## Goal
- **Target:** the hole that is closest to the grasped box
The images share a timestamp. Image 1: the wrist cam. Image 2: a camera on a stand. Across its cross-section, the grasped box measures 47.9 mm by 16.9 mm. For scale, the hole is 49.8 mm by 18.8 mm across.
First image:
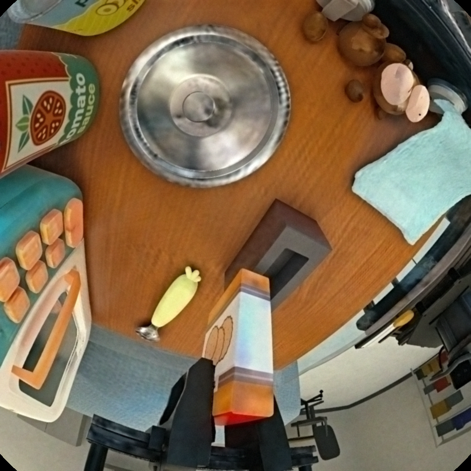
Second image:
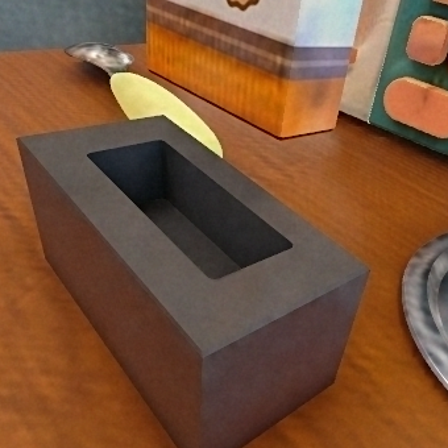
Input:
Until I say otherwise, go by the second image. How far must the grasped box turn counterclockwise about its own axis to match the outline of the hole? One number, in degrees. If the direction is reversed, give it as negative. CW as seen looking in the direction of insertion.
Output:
-3
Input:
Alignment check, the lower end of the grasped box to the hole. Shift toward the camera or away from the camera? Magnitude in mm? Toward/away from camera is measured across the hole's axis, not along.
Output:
Toward, 22 mm
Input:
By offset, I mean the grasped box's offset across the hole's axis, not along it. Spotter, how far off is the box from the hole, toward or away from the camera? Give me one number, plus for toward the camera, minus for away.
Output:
-22 mm
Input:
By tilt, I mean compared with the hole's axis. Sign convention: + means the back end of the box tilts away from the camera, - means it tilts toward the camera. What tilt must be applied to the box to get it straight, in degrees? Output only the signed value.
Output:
-4
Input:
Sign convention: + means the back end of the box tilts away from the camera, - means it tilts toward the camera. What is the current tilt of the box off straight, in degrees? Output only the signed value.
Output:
+4
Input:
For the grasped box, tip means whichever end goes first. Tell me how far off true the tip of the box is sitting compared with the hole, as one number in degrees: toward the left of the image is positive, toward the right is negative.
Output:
2°
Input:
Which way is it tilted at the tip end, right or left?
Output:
left
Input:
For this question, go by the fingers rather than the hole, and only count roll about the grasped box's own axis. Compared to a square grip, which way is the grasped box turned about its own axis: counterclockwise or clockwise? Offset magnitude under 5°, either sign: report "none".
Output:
none
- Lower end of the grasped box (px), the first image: [236, 297]
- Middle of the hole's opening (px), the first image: [274, 280]
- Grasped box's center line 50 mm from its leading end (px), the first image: [229, 377]
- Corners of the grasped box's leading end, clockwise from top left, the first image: [241, 266], [269, 277], [232, 320], [209, 312]
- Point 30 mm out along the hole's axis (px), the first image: [281, 318]
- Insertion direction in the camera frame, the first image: [-0.01, -0.56, 0.83]
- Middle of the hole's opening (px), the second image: [182, 196]
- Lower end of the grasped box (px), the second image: [234, 100]
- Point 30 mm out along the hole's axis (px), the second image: [181, 38]
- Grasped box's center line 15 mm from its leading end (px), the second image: [241, 28]
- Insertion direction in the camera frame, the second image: [-0.15, 0.77, 0.62]
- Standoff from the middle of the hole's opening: 13 mm
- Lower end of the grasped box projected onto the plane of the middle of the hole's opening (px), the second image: [231, 151]
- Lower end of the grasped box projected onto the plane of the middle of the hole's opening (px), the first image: [236, 282]
